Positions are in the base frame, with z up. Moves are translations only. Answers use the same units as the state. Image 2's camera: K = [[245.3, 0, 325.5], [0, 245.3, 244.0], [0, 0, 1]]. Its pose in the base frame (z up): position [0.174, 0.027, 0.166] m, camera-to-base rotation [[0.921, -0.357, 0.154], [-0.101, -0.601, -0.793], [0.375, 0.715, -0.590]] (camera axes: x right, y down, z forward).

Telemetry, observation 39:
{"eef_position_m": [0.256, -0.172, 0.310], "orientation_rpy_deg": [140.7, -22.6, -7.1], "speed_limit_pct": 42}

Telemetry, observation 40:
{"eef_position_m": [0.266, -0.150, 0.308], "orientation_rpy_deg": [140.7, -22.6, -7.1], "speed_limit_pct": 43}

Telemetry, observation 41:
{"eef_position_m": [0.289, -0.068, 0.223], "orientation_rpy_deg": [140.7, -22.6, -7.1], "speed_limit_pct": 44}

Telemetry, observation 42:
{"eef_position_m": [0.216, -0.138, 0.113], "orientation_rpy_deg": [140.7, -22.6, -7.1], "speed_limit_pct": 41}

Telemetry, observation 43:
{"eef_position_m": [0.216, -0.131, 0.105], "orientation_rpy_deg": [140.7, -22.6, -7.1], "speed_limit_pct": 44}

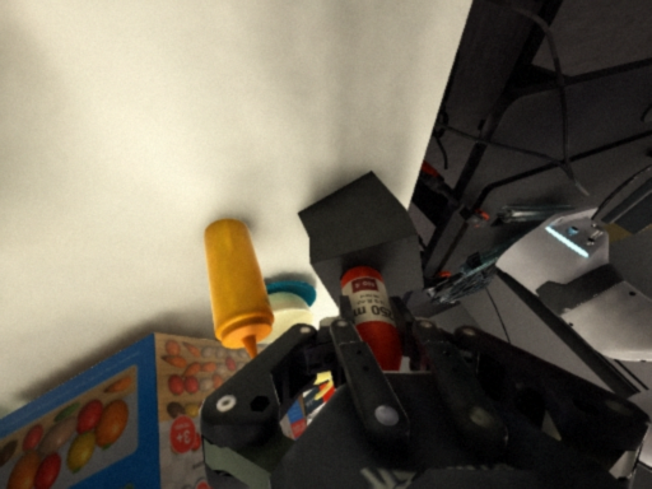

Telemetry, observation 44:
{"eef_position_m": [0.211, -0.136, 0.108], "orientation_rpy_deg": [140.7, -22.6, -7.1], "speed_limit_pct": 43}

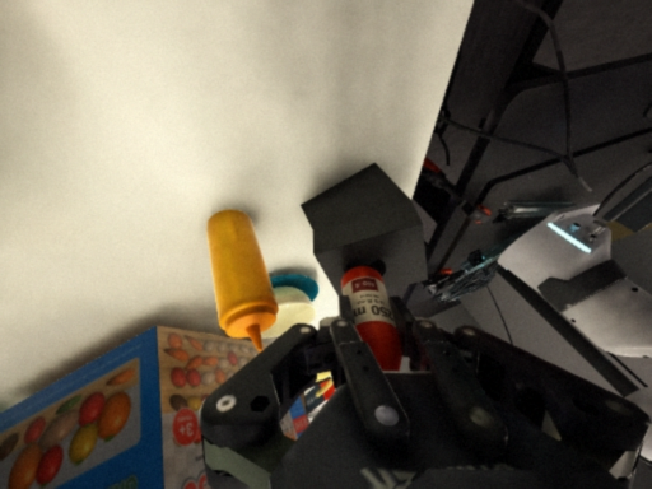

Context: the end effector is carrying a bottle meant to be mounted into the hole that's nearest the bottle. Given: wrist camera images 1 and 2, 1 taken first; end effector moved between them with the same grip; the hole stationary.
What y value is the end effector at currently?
-0.136
